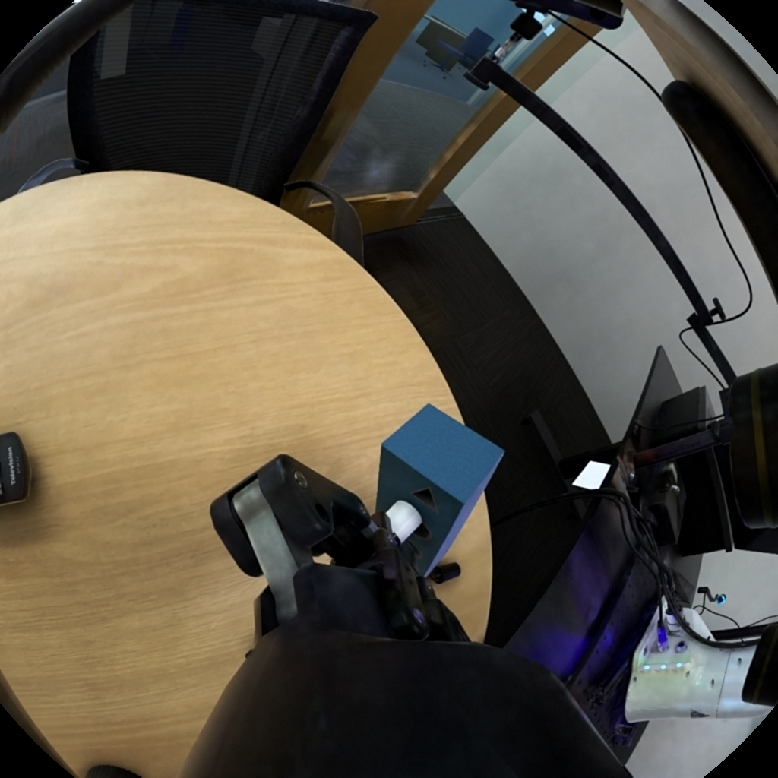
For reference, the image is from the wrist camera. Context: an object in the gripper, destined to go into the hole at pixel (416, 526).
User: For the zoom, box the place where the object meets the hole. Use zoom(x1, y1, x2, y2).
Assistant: zoom(360, 470, 460, 570)
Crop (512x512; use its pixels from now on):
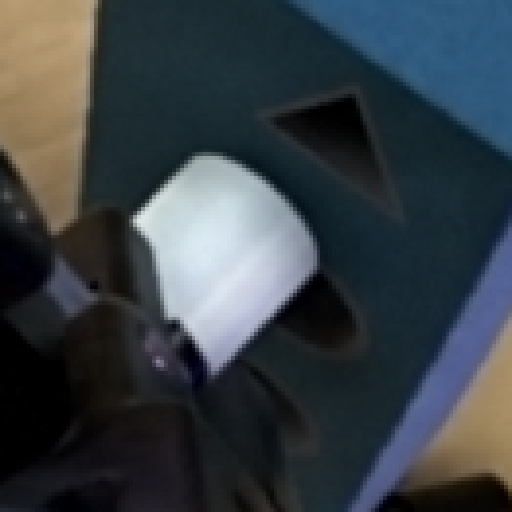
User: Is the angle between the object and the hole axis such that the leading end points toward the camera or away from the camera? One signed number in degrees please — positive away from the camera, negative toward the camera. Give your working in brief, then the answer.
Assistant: If it were straight, the object would be seen about 65° from end-on
It's seen about 66° from end-on
Its rear end leans 66 - 65 = 1° away from the camera, so its leading end points toward the camera
Answer: -1
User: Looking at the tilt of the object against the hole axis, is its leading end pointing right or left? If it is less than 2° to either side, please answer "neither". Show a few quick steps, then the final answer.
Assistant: Leading end at [253, 214]
10 mm back along its center line: [194, 276]
If it were straight, that would be at [194, 275]
The difference has a component of 0.0 px right
At about 9.31 px/mm, that's 0.0 / 9.31 = 0.0 mm
Its rear end leans asin(0.0 / 10) = 0° that way
Answer: neither
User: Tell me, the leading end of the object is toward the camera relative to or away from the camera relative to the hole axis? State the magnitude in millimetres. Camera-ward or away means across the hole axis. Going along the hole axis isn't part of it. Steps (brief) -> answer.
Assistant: Leading end at [253, 214], hole at [288, 290]
Gap along the axis ≈ 1.5 mm
Pushed straight in, it lands at [262, 205]
Its miss has a component of 45.8 px toward the camera
Scale that way ≈ 3.68 px/mm
Offset = 45.8 / 3.68 = 12.4 mm
Answer: 12.4 mm toward
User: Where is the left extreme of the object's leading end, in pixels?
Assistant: [192, 159]
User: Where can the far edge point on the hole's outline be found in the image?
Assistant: [265, 313]
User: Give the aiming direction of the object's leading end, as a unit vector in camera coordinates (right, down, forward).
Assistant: [0.66, -0.49, 0.58]
